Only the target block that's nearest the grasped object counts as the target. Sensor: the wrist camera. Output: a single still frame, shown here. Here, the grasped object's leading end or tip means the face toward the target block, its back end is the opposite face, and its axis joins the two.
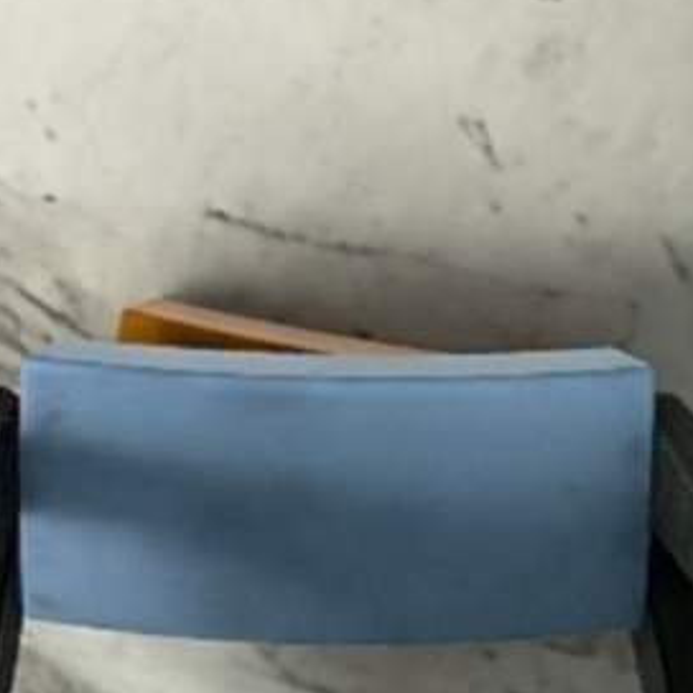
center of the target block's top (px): [342, 472]
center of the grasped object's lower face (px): [335, 478]
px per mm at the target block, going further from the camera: 7.9
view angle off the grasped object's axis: 16 degrees
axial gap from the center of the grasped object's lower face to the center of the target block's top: 8 mm
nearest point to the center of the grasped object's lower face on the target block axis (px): [338, 492]
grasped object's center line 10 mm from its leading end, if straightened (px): [328, 506]
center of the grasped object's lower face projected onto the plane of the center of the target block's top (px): [339, 459]

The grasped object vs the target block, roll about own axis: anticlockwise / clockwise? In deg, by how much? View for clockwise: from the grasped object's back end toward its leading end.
anticlockwise, 9 degrees

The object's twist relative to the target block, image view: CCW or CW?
CCW

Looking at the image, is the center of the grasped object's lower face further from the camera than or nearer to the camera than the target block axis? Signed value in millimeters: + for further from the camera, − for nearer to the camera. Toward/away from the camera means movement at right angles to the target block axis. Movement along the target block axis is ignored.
-2

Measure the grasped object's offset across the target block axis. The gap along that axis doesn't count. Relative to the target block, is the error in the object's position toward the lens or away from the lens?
Toward the lens

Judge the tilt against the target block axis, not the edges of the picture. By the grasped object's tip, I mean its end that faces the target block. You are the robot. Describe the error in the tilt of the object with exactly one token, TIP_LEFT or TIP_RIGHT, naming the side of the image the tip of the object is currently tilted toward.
TIP_LEFT

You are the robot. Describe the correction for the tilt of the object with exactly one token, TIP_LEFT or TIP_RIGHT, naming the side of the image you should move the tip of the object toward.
TIP_RIGHT
